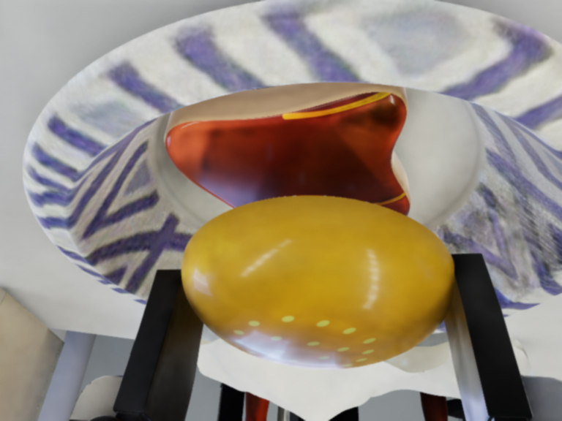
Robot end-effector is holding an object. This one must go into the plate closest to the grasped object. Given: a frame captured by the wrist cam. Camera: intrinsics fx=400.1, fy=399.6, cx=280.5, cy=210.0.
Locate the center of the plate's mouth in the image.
(312, 265)
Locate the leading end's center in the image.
(314, 283)
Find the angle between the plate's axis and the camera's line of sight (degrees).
65
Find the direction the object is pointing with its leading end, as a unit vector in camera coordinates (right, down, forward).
[0.09, -0.75, 0.66]
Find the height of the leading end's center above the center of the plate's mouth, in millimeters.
6.0
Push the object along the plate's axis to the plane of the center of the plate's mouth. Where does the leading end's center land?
(314, 263)
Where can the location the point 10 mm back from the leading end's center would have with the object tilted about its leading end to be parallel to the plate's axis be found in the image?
(313, 319)
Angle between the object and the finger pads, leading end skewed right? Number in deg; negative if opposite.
1
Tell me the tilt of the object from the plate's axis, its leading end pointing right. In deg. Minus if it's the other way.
1
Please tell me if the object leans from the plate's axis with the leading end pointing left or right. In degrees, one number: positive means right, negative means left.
1
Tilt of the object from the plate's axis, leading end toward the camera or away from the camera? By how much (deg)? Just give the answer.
8 degrees away
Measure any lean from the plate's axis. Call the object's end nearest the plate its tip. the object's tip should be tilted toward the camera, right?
yes
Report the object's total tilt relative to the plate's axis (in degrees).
8
